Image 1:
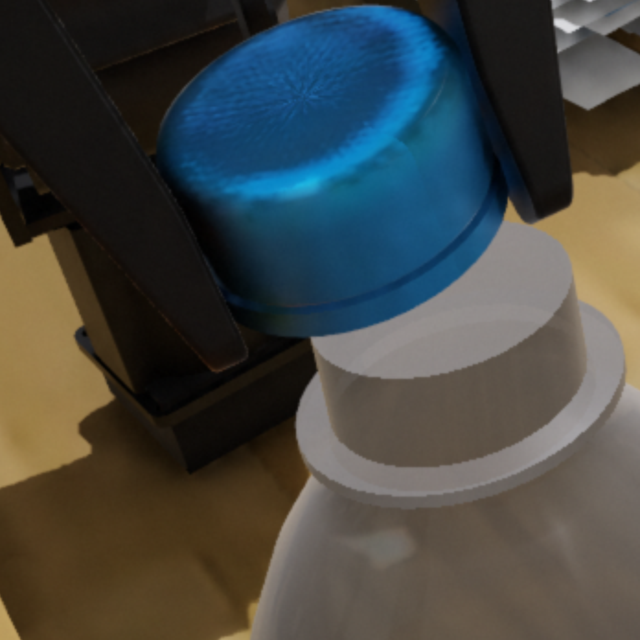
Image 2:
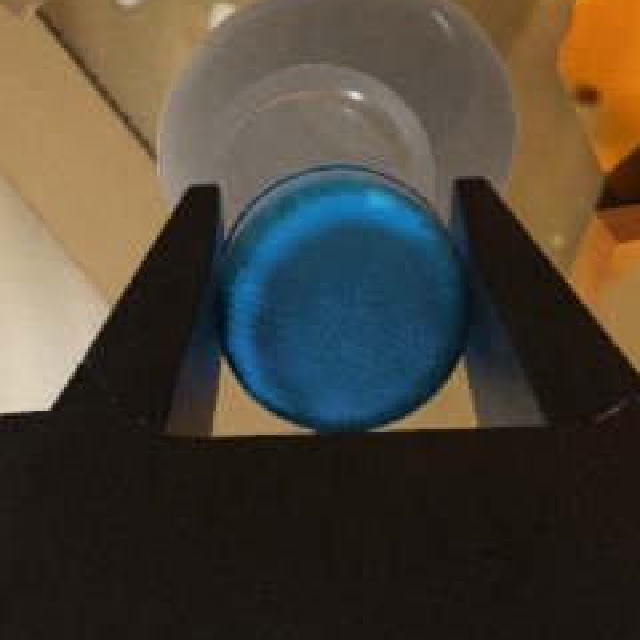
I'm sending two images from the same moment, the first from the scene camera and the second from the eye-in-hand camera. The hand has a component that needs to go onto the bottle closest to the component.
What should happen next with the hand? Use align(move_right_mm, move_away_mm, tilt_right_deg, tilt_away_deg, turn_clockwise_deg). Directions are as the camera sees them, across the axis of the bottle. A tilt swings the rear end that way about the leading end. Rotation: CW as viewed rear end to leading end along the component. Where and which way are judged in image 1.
align(6.1, -10.3, 4, 6, 0)
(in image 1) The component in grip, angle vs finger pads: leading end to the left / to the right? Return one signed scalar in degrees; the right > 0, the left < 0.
1
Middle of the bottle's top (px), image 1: [438, 295]
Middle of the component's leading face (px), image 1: [353, 225]
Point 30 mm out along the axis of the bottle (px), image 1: [360, 18]
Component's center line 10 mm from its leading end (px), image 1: [321, 148]
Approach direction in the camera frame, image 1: [0.26, 0.78, 0.57]
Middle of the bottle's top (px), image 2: [306, 194]
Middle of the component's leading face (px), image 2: [338, 283]
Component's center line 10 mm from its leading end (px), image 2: [342, 299]
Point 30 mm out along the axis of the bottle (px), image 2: [288, 254]
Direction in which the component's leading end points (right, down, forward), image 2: [-0.04, -0.07, 1.00]
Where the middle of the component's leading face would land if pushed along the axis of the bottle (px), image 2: [339, 274]
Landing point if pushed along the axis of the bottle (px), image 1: [363, 259]
